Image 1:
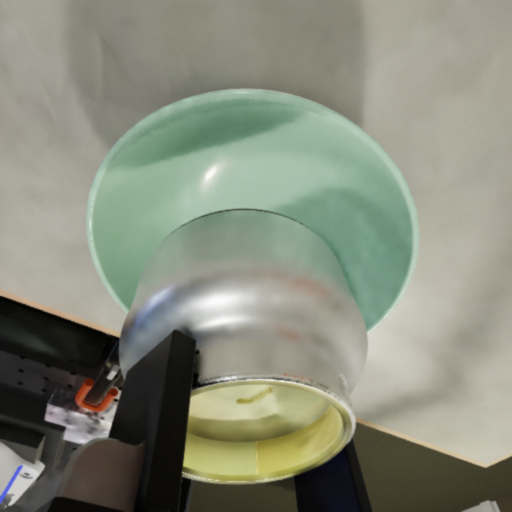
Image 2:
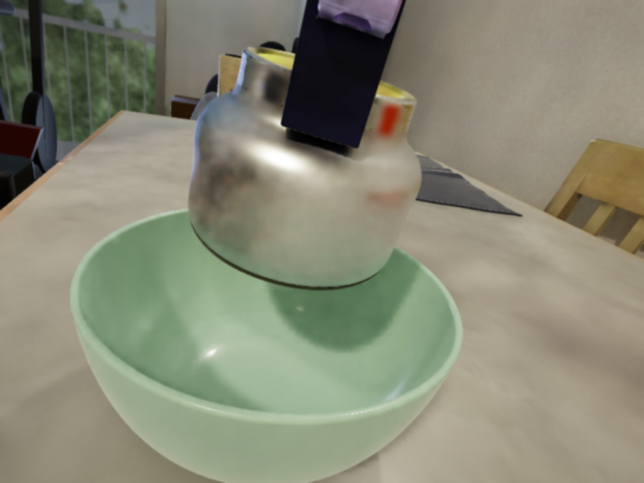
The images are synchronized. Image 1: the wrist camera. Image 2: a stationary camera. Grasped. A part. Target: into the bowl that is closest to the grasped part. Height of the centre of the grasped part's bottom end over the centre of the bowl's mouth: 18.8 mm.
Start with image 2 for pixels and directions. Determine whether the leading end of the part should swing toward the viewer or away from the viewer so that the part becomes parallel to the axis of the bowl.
toward
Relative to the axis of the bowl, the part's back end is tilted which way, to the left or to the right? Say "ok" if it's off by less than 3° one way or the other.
right
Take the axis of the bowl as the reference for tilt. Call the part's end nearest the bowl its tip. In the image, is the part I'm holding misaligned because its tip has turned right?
No
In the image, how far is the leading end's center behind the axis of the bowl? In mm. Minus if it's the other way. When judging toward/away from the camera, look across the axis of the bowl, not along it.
2
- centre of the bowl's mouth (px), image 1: [248, 268]
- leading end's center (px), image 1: [242, 291]
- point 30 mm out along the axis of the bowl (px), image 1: [241, 314]
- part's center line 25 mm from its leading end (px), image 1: [244, 338]
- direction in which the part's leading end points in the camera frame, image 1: [-0.06, -0.59, 0.81]
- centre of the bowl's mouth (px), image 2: [282, 269]
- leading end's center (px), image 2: [292, 228]
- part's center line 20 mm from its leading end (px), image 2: [303, 183]
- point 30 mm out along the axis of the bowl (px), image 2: [293, 203]
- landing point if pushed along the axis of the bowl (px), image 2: [285, 268]
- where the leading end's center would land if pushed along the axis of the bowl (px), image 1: [247, 264]
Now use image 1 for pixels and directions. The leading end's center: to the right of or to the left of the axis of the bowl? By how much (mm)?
1 mm left
